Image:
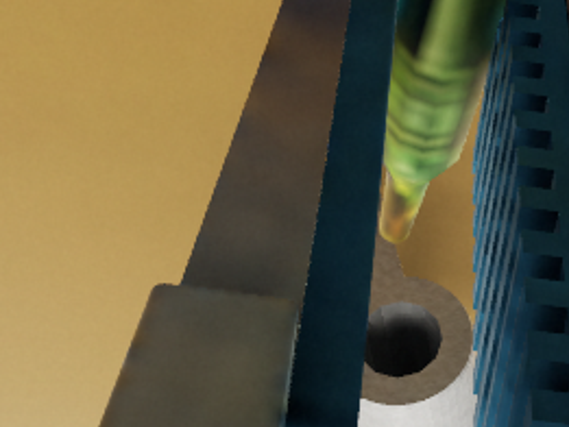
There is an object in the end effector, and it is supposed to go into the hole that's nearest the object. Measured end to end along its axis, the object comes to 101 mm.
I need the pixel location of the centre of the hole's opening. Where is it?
(399, 338)
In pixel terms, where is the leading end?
(395, 227)
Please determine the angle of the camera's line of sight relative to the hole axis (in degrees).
31 degrees
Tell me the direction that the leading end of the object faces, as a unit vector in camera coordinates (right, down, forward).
[-0.08, 0.45, 0.89]
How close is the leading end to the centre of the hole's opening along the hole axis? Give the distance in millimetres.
14.3 mm
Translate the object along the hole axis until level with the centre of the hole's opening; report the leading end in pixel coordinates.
(408, 303)
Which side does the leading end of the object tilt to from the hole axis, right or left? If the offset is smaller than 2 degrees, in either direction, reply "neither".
left
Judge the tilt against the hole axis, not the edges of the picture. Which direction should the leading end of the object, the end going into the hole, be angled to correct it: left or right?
right
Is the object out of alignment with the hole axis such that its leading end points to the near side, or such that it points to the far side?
far side
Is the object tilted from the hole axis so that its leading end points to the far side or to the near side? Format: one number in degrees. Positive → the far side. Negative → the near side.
+17
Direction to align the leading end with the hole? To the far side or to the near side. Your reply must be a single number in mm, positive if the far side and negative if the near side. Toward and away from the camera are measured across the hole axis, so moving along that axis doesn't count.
-4.0
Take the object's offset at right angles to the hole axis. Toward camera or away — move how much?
4.0 mm toward the camera.
